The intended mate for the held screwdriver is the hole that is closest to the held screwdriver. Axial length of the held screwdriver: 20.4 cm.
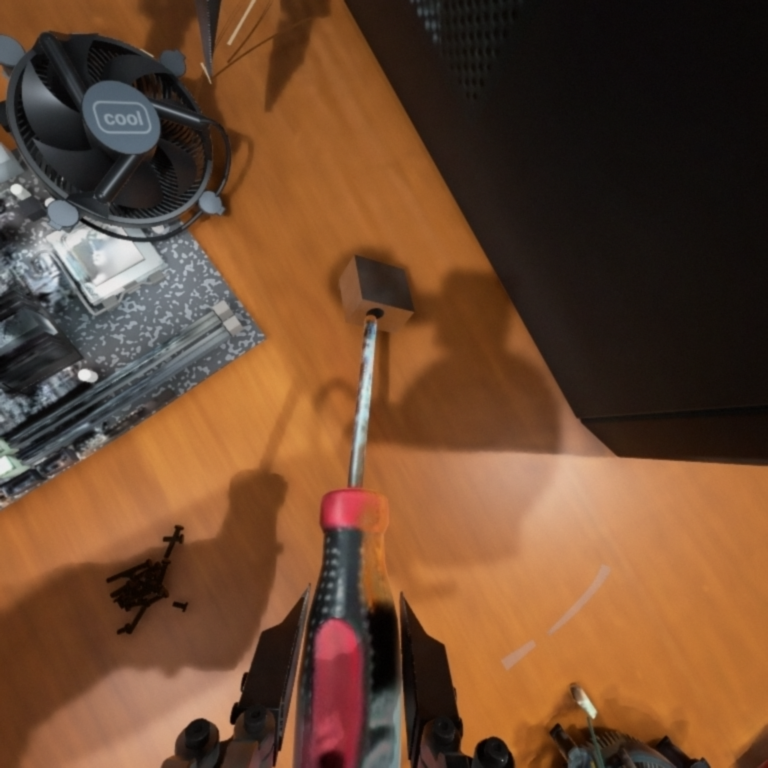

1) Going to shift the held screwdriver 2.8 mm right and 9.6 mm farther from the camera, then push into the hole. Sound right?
Not yet. Tilt the held screwdriver's rear end 10.4° right and 2.3° closer to the camera, pivoting on its leading end. Then make that move, and slide it straight in.

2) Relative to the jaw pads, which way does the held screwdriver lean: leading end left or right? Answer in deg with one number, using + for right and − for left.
-2.7

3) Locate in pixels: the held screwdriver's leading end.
(370, 317)

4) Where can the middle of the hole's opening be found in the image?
(375, 313)

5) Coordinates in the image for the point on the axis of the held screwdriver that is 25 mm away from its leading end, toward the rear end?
(369, 357)

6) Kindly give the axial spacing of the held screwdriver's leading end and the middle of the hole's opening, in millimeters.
9.8

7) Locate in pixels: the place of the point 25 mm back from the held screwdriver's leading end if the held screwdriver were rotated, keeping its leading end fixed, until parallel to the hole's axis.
(377, 355)

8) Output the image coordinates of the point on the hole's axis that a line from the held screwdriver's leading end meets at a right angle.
(377, 327)

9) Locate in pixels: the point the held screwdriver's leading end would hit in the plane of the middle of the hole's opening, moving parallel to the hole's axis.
(368, 303)
